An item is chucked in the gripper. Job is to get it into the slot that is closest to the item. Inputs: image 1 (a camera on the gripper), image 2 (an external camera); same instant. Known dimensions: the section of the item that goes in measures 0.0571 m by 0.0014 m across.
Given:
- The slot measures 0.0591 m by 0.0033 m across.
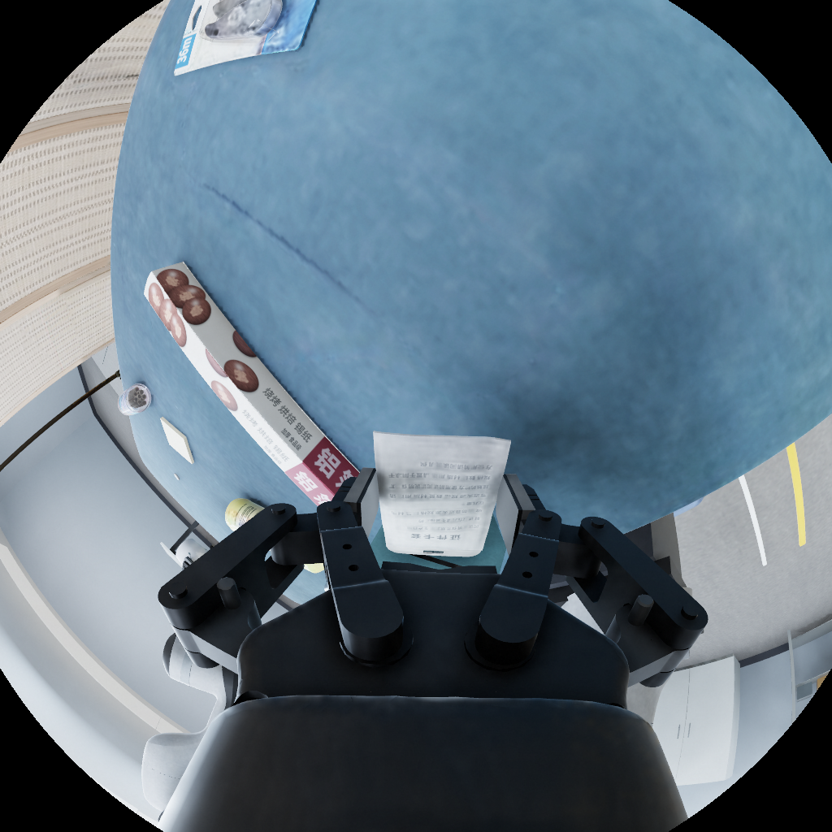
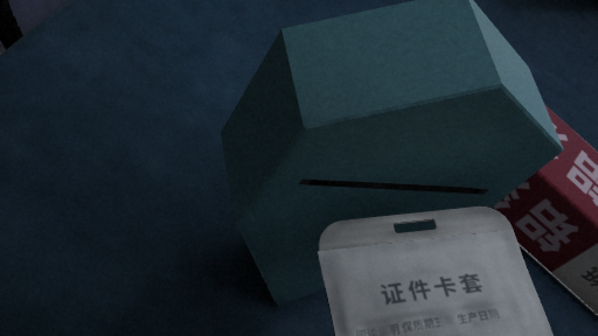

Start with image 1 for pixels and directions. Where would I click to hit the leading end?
(433, 555)
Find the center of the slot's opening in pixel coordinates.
(433, 559)
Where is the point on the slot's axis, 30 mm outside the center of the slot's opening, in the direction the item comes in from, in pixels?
(434, 534)
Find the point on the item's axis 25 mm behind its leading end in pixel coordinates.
(435, 533)
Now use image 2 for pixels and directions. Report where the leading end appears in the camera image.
(409, 213)
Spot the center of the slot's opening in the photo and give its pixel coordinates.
(399, 186)
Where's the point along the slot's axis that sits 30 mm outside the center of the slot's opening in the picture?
(427, 281)
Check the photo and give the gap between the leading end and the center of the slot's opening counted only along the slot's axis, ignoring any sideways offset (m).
0.0098
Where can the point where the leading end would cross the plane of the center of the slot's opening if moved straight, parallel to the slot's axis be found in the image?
(401, 183)
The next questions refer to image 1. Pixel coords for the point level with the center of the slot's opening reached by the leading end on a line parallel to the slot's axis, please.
(433, 562)
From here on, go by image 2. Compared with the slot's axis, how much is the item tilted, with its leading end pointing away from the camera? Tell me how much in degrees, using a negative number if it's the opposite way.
1
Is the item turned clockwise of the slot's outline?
No.
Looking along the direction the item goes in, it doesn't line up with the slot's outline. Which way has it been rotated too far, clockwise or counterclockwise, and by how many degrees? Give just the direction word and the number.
counterclockwise 18
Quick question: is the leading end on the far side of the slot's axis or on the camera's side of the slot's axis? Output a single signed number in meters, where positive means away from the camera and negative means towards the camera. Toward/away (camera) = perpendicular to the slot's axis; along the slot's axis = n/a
-0.0018
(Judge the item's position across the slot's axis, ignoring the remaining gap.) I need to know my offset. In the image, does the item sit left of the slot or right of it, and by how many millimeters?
Right of it, 0.7 mm
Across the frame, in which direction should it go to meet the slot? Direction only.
left
